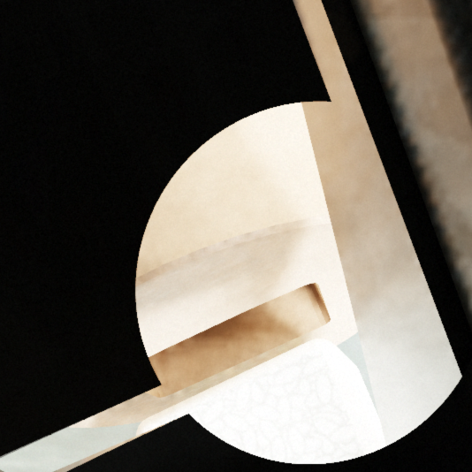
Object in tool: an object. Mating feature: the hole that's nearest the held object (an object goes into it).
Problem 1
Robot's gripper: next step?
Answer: Twist the object 6° clockwise, as seen from its tail end. Then push it straight in.
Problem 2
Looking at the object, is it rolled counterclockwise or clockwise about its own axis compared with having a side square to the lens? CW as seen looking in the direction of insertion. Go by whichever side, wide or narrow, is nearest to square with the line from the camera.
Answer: Counterclockwise
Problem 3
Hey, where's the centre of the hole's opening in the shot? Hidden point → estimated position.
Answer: [227, 347]
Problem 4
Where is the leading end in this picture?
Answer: [245, 387]
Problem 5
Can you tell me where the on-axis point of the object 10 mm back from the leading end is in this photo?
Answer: [266, 441]
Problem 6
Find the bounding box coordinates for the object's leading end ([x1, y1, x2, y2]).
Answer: [129, 329, 349, 430]
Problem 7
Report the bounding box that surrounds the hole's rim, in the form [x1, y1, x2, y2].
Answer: [105, 278, 331, 398]
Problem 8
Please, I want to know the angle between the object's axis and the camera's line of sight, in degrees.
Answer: 76°
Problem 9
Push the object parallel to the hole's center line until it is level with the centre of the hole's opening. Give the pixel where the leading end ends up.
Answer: [229, 346]
